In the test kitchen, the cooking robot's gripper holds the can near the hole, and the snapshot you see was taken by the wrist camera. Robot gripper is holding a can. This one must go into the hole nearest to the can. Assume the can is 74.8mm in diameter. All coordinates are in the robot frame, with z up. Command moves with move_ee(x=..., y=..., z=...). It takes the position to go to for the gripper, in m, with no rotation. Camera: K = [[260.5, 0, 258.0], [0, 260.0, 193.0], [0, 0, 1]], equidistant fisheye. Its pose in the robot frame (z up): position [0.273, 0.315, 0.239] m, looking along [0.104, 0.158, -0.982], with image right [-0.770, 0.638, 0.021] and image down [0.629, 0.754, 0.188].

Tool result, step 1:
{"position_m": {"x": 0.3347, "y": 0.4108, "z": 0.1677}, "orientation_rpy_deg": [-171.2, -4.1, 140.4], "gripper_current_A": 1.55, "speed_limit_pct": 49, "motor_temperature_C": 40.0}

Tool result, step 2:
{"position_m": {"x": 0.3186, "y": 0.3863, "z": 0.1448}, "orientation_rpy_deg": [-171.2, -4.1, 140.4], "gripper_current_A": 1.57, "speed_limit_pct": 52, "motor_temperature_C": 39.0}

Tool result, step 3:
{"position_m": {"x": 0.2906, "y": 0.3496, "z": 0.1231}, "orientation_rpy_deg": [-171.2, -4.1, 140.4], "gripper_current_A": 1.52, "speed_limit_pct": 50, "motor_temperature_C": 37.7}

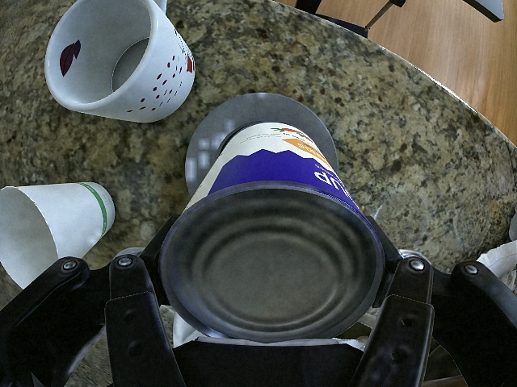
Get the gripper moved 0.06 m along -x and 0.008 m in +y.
move_ee(x=0.2306, y=0.3576, z=0.1231)
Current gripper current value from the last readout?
1.52 A
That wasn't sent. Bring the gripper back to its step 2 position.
move_ee(x=0.3186, y=0.3863, z=0.1448)
